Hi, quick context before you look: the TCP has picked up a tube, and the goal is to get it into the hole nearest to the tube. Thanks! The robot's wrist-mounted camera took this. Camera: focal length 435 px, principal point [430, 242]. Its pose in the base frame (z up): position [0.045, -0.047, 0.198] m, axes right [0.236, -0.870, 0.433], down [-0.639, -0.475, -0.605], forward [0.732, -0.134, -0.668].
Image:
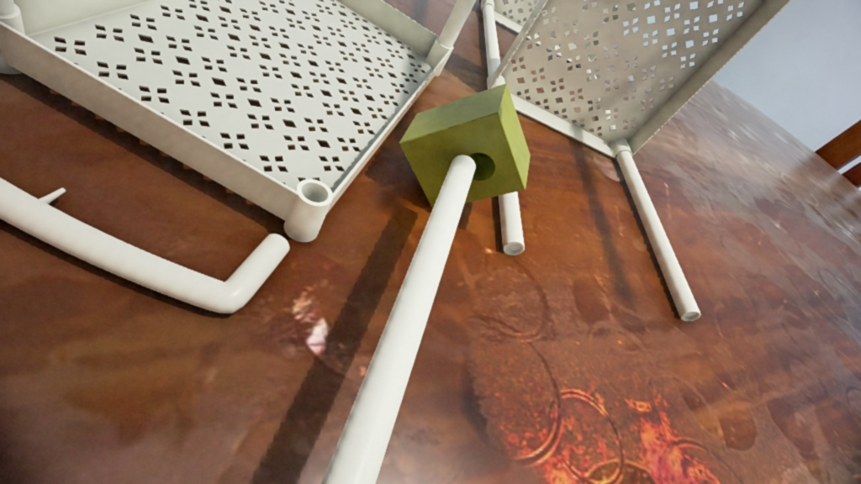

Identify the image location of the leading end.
[463, 165]
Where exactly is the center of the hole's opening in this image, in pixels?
[479, 166]
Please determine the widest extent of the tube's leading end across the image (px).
24 px
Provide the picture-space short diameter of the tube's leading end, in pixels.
21 px
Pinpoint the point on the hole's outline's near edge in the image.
[483, 153]
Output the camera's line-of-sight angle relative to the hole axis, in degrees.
32°
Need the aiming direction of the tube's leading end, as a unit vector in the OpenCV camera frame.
[0.24, -0.63, 0.74]
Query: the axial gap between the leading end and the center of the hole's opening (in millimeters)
8.0 mm
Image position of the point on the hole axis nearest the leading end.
[477, 173]
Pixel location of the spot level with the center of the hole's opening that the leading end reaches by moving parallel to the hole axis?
[465, 159]
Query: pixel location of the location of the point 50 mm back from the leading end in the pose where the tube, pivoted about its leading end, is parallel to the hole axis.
[447, 211]
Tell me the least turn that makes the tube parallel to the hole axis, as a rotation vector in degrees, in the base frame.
[0, -1, 0]
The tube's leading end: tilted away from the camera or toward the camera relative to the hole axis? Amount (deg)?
Away, 1°
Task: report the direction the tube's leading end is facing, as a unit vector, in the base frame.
[1.00, -0.01, -0.01]
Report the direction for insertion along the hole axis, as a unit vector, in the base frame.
[1.00, 0.00, 0.00]
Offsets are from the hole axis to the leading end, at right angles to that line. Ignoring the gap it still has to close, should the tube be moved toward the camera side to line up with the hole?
No
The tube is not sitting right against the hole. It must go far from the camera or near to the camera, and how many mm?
Far from the camera, by 2.3 mm.
